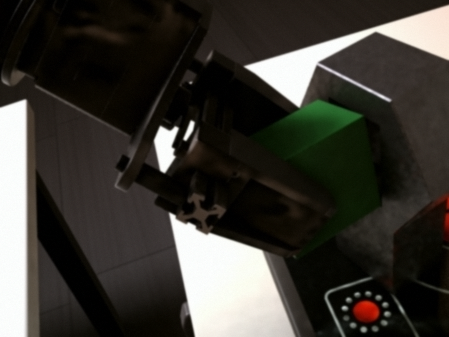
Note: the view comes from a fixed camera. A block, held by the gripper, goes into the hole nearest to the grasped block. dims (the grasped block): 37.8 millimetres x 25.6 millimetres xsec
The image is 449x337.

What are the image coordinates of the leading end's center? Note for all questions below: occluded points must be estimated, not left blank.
[349, 151]
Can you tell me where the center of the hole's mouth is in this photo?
[355, 152]
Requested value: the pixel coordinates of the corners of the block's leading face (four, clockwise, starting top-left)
[318, 98], [364, 115], [382, 206], [337, 182]
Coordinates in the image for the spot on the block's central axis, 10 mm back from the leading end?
[328, 164]
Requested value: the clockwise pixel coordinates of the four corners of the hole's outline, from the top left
[328, 96], [379, 125], [382, 207], [335, 174]
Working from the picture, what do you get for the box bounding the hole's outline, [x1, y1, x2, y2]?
[328, 96, 382, 207]
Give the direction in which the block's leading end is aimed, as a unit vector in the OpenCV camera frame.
[0.84, -0.46, 0.29]
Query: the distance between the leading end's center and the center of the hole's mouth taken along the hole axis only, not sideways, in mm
3
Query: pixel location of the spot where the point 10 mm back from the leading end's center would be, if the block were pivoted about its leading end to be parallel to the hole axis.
[328, 164]
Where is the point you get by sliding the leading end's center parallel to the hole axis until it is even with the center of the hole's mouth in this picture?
[355, 148]
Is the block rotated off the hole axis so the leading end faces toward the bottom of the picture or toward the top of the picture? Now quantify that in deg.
1° down
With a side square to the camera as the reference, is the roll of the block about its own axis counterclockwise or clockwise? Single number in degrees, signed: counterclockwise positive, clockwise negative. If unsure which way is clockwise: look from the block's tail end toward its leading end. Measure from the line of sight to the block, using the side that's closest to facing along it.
-35
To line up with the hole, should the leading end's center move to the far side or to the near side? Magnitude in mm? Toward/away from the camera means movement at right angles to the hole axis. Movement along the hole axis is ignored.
1 mm to the far side
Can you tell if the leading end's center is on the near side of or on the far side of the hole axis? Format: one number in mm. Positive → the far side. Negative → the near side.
-1
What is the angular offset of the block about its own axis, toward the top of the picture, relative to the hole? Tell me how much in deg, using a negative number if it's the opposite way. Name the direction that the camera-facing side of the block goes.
11
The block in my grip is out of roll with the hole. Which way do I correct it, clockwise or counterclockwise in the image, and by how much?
Clockwise, by 11°.
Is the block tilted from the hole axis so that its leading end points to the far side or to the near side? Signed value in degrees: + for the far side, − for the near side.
0
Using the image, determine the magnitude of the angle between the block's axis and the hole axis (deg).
1
